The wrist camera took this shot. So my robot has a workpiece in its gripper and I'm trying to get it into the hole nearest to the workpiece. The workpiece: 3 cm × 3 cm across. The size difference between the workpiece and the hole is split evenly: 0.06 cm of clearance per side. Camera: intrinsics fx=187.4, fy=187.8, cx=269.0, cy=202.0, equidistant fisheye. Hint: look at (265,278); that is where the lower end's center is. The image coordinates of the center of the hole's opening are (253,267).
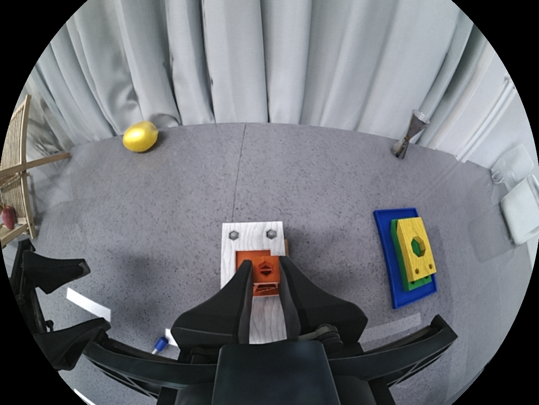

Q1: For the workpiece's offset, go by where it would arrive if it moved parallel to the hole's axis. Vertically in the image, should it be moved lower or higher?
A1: Higher
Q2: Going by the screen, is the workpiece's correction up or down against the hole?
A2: The correction is up on the screen.
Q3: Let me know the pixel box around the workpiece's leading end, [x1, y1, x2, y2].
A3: [246, 260, 285, 297]
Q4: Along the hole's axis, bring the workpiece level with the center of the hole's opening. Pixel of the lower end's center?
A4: (265,278)
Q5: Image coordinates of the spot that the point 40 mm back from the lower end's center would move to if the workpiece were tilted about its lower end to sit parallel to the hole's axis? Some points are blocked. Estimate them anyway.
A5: (266,271)
